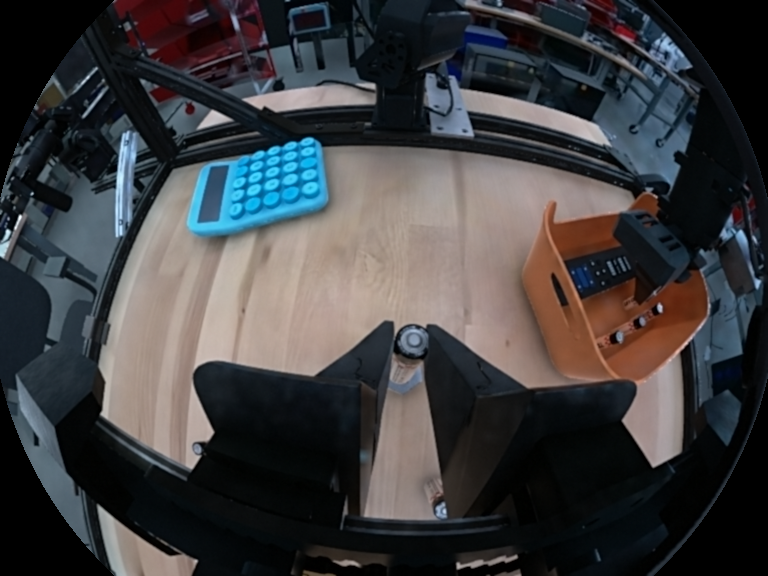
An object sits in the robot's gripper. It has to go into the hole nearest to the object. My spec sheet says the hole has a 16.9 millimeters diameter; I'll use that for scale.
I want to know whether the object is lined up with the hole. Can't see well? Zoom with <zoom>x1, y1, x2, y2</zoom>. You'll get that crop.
<zoom>350, 320, 450, 420</zoom>
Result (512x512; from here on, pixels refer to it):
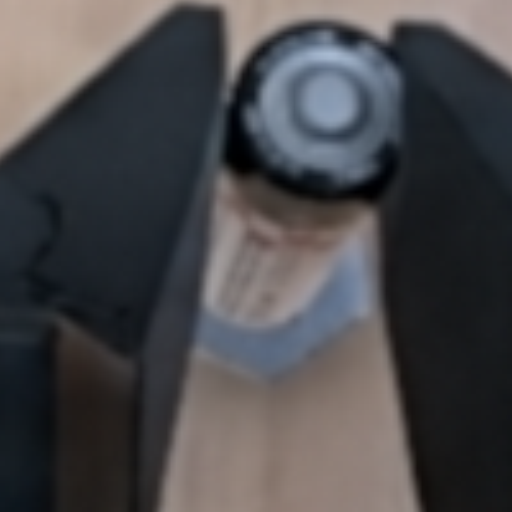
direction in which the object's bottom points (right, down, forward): [-0.05, 0.52, 0.85]

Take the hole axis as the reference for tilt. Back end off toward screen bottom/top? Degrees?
Toward screen top, 9°

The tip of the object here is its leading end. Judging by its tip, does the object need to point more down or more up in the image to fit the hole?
up
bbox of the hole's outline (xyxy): [191, 194, 329, 329]
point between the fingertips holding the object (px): (315, 84)
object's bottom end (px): (254, 263)
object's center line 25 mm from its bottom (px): (285, 197)
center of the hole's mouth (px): (260, 261)
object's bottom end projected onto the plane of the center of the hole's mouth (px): (247, 281)

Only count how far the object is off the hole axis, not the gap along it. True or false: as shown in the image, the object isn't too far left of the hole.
False

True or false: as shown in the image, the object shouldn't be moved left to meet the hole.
True
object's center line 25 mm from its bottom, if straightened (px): (264, 239)

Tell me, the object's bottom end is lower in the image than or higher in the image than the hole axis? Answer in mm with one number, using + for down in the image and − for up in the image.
2.4
